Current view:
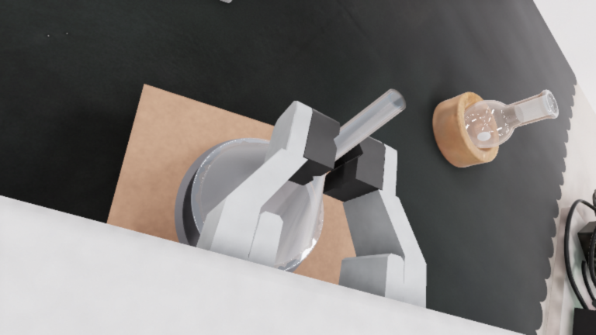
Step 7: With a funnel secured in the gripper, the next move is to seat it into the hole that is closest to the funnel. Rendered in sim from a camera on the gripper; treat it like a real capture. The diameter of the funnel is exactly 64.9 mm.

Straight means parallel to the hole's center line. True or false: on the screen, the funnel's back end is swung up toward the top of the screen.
True
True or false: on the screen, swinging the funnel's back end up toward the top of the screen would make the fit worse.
True
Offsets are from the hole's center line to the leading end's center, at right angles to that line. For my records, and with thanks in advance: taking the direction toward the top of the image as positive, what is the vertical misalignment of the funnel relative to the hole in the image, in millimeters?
+3.8 mm
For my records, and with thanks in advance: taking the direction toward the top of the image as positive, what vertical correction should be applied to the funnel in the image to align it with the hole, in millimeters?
-3.8 mm
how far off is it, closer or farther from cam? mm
closer, 2.3 mm
